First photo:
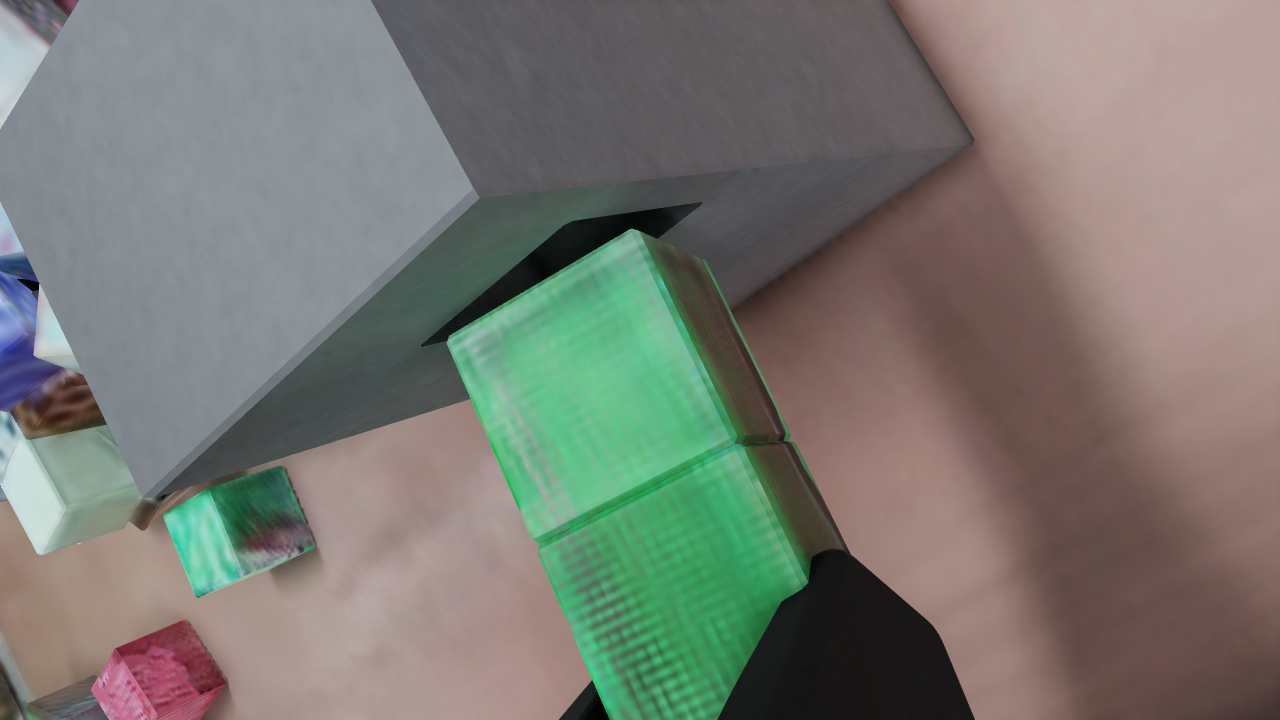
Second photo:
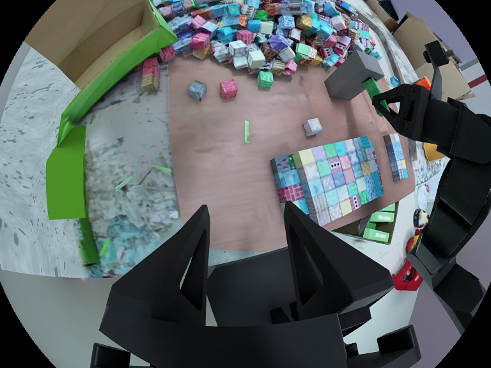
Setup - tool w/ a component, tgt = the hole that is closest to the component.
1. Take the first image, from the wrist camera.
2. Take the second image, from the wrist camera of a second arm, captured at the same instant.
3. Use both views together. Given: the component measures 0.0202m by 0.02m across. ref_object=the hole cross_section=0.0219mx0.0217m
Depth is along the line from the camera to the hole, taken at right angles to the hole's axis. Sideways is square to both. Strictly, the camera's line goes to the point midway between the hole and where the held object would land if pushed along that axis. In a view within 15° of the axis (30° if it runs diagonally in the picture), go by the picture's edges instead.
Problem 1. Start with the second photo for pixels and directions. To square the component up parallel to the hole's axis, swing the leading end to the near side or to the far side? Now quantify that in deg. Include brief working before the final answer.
If it were straight, the component would be seen about 64° from end-on
It's seen about 60° from end-on
Its back end leans 64 - 60 = 4° to the near side, so its leading end points to the far side
=> 4° to the near side
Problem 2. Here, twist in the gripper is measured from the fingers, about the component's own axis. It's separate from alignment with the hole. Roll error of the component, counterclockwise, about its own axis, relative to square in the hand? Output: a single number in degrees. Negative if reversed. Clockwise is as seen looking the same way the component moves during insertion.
-18
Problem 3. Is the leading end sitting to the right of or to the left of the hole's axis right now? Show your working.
Leading end at [369, 82], hole at [368, 81]
Gap along the axis ≈ 2.8 mm
Pushed straight in, it lands at [369, 81]
Its miss has a component of 0.4 px right
Scale that way ≈ 0.54 px/mm
Offset = 0.4 / 0.54 = 0.7 mm
=> right
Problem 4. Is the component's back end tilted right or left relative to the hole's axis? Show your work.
Leading end at [369, 82]
20 mm back along its center line: [374, 92]
If it were straight, that would be at [374, 92]
The difference has a component of 0.8 px right
At about 0.55 px/mm, that's 0.8 / 0.55 = 1.5 mm
Its back end leans asin(1.5 / 20) = 4° that way, so its leading end points left
=> right
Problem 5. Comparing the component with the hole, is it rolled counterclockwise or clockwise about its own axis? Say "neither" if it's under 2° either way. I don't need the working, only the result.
clockwise
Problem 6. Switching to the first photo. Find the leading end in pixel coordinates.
[581, 295]
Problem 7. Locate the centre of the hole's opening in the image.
[564, 273]
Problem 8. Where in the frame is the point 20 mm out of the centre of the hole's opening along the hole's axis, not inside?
[667, 458]
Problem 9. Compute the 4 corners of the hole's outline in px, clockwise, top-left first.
[417, 348], [568, 221], [705, 201], [562, 312]
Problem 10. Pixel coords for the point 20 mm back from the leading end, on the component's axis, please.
[671, 489]
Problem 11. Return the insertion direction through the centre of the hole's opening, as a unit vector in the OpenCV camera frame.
[-0.48, -0.87, 0.14]
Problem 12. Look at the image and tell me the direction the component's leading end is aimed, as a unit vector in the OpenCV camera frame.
[-0.42, -0.89, 0.20]
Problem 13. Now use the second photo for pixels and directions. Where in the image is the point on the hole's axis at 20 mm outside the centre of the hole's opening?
[372, 91]
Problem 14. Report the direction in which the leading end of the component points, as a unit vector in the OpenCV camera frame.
[-0.14, -0.98, 0.16]
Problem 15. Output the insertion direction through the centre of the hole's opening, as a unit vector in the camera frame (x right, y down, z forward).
[-0.14, -0.99, 0.07]
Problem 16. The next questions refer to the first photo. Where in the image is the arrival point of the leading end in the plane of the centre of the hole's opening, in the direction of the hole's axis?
[567, 269]
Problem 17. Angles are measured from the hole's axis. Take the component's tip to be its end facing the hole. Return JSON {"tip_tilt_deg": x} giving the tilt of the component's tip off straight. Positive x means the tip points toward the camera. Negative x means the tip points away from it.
{"tip_tilt_deg": -4}
